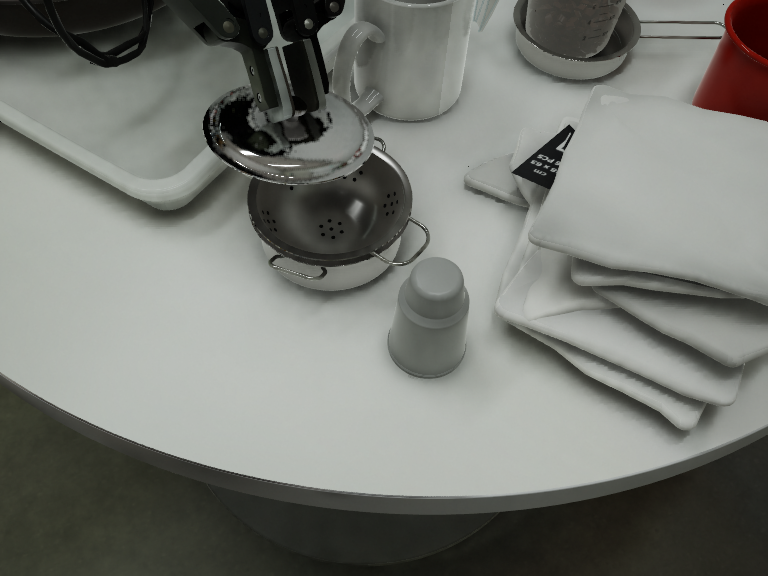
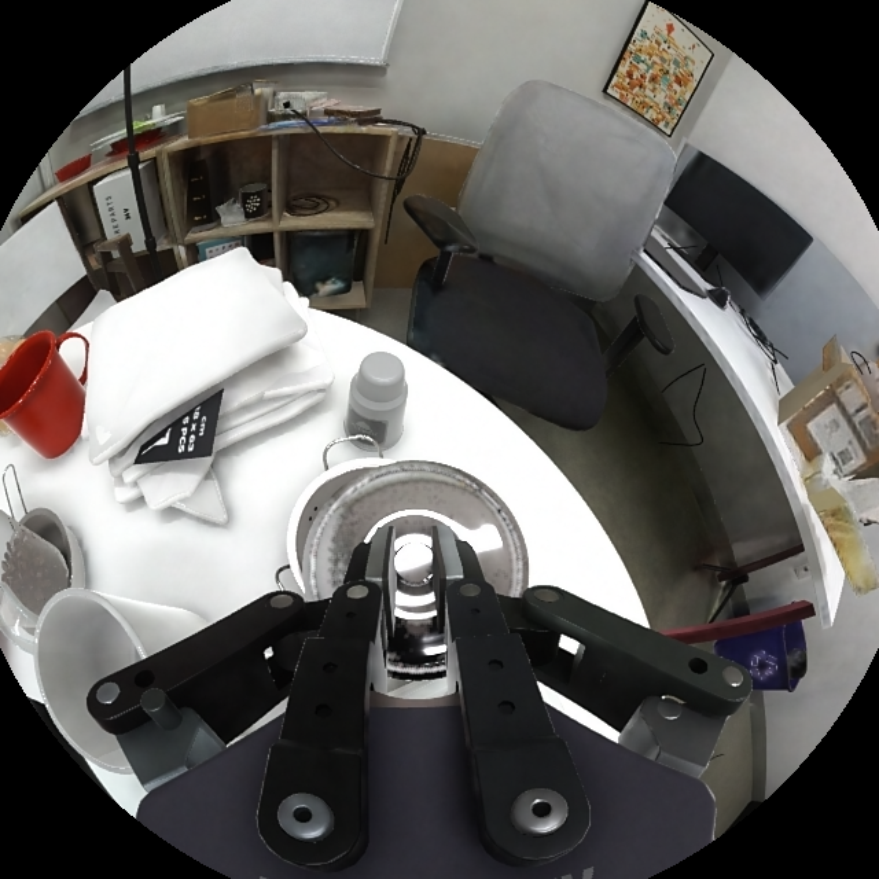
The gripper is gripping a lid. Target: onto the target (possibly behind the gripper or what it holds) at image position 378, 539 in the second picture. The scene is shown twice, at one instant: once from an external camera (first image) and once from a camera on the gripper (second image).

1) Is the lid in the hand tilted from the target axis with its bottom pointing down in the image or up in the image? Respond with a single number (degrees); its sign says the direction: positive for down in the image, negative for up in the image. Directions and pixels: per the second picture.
-4
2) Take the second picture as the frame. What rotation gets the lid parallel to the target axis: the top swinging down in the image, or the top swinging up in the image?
Up
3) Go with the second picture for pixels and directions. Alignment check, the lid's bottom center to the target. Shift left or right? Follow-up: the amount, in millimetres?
Left, 13.7 mm
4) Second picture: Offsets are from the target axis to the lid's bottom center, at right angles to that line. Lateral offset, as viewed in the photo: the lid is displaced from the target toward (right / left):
Right
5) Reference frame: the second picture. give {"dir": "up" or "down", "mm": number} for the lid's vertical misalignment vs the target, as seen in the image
{"dir": "down", "mm": 20.7}
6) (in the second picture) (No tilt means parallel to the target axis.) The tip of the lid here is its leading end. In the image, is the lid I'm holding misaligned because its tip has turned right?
Yes
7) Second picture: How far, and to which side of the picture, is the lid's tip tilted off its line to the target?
10° to the right
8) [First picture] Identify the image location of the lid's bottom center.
[289, 130]
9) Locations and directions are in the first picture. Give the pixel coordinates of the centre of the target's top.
[330, 194]
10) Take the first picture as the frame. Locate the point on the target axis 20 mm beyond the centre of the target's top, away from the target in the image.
[329, 171]
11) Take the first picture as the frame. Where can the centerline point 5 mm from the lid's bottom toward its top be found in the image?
[290, 123]
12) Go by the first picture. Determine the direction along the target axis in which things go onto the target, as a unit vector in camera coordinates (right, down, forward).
[-0.04, 0.57, 0.82]
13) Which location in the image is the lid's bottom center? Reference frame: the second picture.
[415, 567]
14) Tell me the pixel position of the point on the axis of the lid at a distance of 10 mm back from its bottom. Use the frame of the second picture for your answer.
[415, 565]
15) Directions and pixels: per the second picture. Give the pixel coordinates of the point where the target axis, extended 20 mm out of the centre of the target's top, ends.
[381, 530]
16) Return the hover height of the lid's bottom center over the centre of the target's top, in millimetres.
41.8 mm
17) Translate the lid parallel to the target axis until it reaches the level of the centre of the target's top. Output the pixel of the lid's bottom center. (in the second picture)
[401, 578]
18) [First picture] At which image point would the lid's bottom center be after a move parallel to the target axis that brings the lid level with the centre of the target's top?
[294, 180]
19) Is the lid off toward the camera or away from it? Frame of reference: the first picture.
away
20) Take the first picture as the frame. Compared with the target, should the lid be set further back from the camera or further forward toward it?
Further forward
